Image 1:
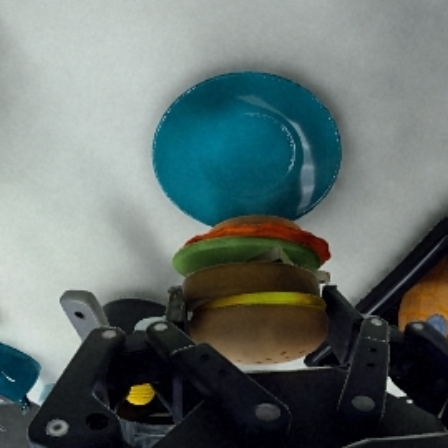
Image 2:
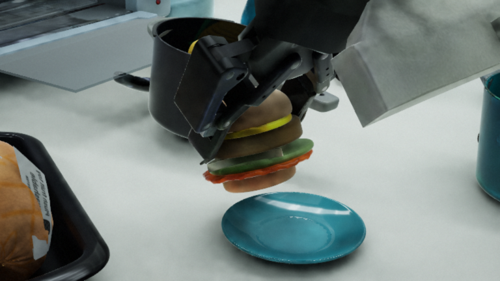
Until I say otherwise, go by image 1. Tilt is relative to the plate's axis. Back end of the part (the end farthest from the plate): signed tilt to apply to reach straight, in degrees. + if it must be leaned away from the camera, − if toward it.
-20°
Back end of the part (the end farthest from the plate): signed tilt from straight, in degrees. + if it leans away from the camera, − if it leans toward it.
20°
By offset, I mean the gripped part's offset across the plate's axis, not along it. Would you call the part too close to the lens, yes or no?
No
